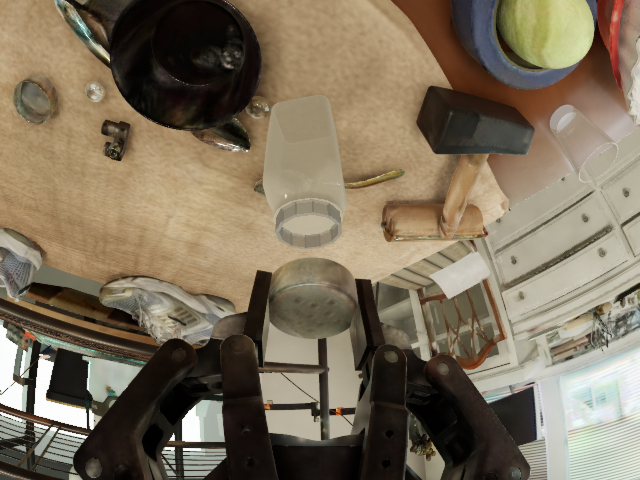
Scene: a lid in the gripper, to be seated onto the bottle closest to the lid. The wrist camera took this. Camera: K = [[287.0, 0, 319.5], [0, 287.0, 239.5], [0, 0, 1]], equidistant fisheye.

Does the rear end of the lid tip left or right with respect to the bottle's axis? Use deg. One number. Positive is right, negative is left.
-3
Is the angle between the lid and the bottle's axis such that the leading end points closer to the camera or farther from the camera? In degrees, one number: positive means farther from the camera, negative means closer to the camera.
22
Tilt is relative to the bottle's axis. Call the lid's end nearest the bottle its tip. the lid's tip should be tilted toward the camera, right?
yes
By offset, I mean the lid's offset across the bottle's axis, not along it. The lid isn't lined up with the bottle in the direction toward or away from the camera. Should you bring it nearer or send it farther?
Farther
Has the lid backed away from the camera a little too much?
No
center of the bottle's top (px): (309, 232)
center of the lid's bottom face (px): (312, 288)
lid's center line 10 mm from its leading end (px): (312, 304)
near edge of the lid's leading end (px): (311, 254)
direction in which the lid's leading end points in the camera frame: [-0.02, -0.59, 0.80]
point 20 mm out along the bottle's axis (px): (311, 267)
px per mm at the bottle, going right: 1.9
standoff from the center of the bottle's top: 32.2 mm
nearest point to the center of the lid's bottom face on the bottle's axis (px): (312, 290)
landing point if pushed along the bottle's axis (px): (308, 231)
